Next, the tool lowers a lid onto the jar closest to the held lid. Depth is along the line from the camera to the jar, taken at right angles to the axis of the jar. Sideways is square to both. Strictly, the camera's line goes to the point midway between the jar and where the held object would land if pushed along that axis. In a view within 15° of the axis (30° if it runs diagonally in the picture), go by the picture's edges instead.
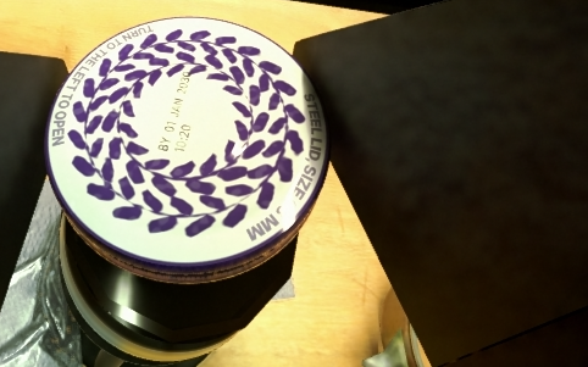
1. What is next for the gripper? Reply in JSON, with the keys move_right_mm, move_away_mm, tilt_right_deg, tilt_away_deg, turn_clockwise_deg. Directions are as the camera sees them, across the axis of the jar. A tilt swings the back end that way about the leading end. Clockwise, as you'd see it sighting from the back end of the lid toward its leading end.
{"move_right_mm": 6.9, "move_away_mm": -10.9, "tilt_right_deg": 12, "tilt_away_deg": 2, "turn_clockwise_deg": 0}
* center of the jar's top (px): [186, 193]
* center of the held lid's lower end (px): [185, 130]
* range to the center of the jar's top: 9.4 cm
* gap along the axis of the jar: 9.4 mm
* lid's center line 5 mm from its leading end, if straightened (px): [189, 121]
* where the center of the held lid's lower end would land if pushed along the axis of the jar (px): [180, 145]
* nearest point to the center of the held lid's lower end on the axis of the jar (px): [193, 181]
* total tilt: 12°
